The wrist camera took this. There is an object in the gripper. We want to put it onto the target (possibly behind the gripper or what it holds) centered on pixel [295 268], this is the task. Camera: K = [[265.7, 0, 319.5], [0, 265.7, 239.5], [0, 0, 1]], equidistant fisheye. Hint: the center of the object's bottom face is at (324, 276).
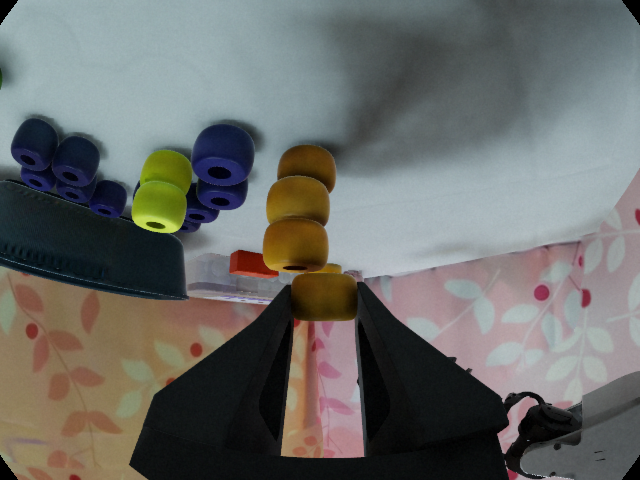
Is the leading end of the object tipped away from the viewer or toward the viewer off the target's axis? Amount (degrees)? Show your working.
If it were straight, the object would be seen about 81° from end-on
It's seen about 83° from end-on
Its tail end leans 83 - 81 = 2° away from the viewer, so its leading end points toward the viewer
Final answer: 2 degrees toward
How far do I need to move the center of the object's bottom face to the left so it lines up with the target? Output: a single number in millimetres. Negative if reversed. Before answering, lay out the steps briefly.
Leading end at (324, 276), target at (295, 268)
Gap along the axis ≈ 3.2 mm
Pushed straight on, it lands at (324, 268)
Its miss has a component of 29.4 px to the right
Scale that way ≈ 2.36 px/mm
Offset = 29.4 / 2.36 = 12.5 mm
Final answer: +12.5
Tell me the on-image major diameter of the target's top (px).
59
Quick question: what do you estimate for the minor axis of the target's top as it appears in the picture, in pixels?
11
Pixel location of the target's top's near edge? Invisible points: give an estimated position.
(293, 262)
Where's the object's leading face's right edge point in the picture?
(355, 276)
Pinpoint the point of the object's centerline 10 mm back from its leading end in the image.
(324, 299)
